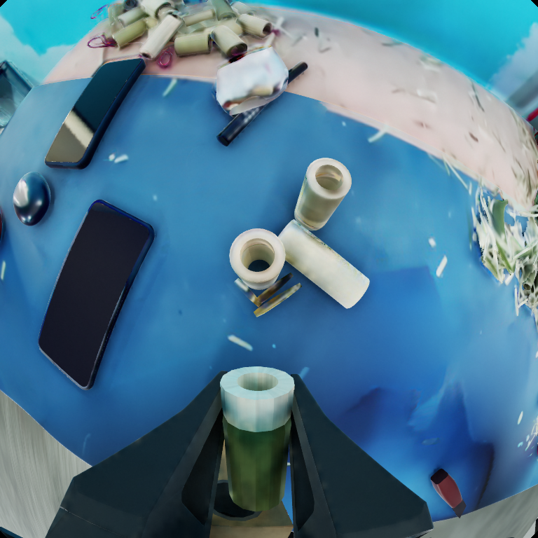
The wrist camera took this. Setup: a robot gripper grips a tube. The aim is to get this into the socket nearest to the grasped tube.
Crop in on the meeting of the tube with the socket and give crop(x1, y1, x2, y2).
crop(120, 288, 370, 538)
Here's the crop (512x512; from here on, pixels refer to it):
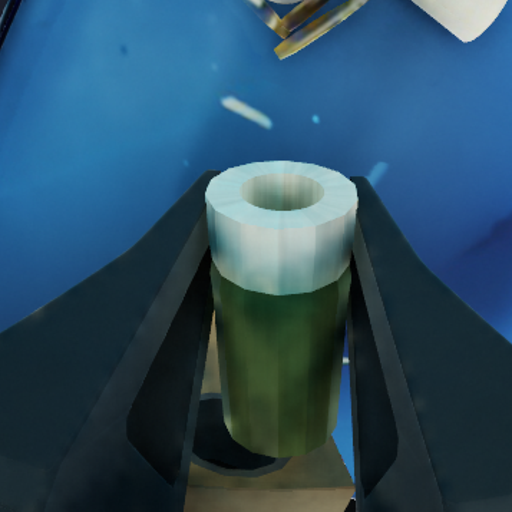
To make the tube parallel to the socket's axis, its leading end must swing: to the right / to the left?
Left
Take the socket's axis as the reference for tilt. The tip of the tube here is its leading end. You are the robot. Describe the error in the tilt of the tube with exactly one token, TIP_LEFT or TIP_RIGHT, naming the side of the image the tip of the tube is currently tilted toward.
TIP_RIGHT
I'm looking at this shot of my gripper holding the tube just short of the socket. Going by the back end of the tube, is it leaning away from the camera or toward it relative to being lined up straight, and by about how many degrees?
Toward the camera, 11.7°
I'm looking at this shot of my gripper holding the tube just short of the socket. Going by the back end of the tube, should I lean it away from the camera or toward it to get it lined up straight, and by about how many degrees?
Away from the camera, 11.7°
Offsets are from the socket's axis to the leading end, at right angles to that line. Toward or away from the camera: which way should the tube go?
Away from the camera
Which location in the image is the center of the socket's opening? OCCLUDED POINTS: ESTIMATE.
(231,432)
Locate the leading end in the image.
(280,416)
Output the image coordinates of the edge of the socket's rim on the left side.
(178,413)
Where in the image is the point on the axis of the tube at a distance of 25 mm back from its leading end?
(280,347)
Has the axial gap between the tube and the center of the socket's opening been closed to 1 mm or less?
No
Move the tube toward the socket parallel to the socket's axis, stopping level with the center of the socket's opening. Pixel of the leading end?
(268,449)
